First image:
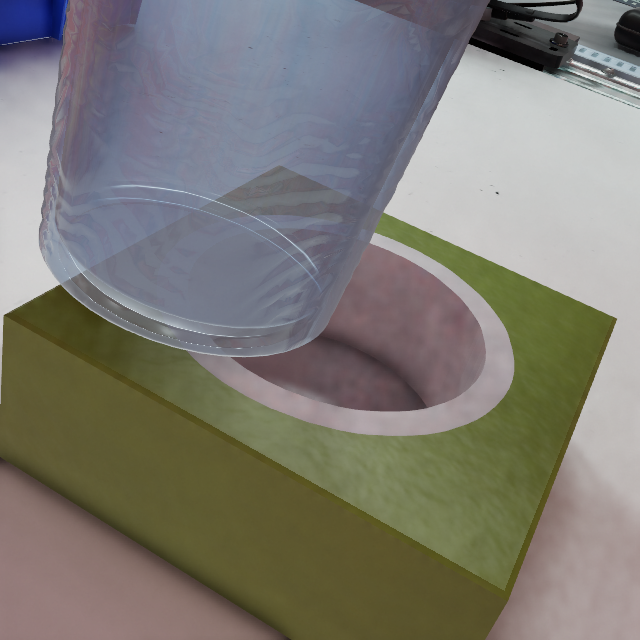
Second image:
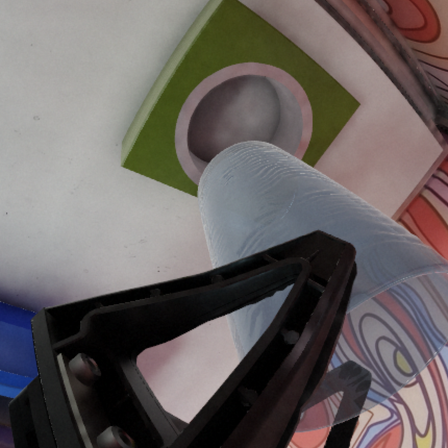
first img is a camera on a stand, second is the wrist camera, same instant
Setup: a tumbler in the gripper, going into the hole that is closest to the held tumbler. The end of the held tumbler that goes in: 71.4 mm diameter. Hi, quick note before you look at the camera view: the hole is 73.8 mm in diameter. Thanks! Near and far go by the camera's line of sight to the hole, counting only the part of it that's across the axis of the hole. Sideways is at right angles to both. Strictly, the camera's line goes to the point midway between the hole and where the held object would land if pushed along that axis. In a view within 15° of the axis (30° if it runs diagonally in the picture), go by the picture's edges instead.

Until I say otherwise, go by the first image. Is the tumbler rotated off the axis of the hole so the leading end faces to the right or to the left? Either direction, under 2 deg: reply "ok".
Left

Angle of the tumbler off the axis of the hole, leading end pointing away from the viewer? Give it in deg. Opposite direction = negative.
-4

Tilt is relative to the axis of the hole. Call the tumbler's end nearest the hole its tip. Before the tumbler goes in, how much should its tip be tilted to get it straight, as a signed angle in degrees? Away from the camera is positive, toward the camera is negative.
+4°

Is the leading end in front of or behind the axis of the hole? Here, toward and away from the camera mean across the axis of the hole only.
In front

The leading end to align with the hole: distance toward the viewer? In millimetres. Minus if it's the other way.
-7.4
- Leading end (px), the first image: [190, 270]
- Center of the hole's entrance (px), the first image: [340, 307]
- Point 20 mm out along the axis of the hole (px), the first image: [362, 236]
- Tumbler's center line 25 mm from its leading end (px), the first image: [221, 171]
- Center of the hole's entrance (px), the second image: [248, 134]
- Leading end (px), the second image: [249, 190]
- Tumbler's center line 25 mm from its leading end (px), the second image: [261, 207]
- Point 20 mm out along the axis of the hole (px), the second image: [260, 146]
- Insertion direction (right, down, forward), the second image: [-0.37, -0.59, 0.72]
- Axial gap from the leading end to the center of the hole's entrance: 4.8 mm
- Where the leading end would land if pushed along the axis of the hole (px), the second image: [246, 187]
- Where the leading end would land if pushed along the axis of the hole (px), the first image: [187, 287]

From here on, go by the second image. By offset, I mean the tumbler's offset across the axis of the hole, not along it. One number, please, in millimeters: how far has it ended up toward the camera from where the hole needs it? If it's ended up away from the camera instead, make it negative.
-30.1 mm

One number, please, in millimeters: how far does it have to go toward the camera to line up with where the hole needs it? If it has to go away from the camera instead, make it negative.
+30.1 mm
